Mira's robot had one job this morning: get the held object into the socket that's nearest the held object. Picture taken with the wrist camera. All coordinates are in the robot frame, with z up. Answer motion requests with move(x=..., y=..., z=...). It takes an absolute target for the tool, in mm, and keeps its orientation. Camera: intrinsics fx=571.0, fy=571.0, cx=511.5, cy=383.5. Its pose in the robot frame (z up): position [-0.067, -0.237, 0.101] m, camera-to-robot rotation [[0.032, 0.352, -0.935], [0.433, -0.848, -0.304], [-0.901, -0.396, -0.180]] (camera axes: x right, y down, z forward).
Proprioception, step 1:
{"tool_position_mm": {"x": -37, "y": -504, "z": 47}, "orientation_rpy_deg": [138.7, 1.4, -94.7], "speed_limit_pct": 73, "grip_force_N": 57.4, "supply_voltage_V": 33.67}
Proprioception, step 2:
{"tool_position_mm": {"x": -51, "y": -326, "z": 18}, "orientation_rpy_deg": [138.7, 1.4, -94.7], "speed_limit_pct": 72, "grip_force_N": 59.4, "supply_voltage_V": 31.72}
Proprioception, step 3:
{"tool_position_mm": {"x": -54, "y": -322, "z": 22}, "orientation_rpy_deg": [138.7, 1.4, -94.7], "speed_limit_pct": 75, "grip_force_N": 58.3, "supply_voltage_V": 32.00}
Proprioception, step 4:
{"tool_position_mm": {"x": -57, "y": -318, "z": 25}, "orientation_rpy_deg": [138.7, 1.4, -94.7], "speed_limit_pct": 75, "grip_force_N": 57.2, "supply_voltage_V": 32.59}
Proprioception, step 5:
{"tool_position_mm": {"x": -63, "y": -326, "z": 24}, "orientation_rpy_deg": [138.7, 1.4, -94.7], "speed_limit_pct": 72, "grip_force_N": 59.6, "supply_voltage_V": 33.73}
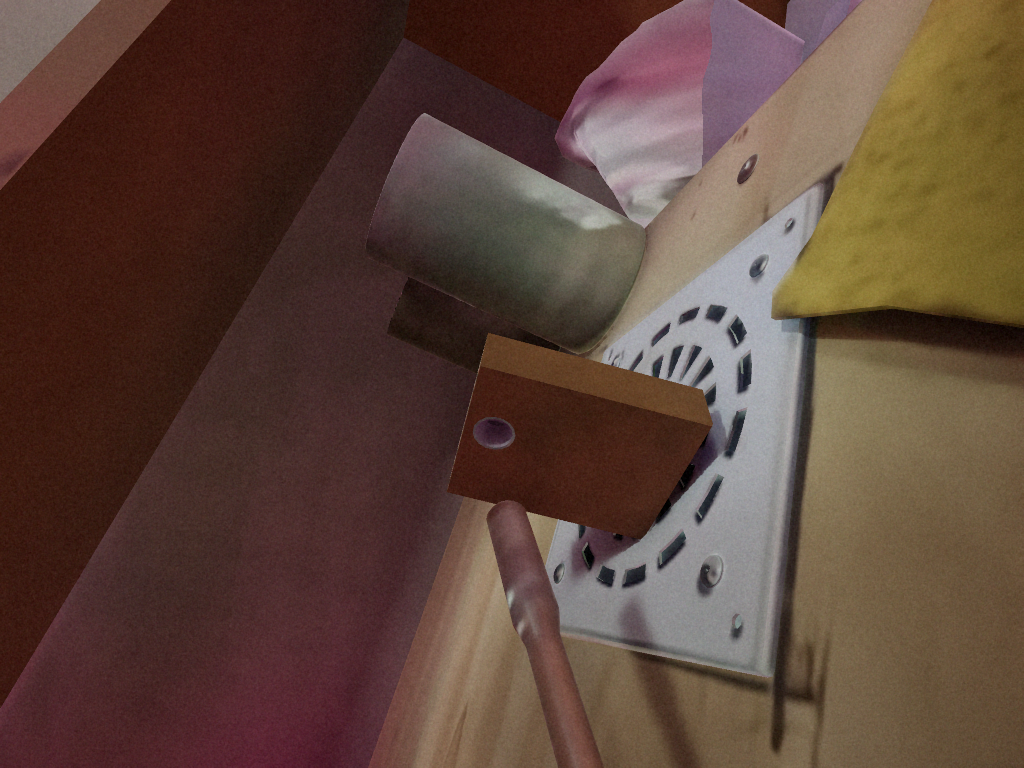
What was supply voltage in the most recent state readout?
33.73 V
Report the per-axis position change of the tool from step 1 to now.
{"x": -26, "y": 178, "z": -23}
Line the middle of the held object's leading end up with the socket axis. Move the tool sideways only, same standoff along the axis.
move(x=-63, y=-325, z=32)
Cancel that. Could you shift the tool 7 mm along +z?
move(x=-63, y=-326, z=31)
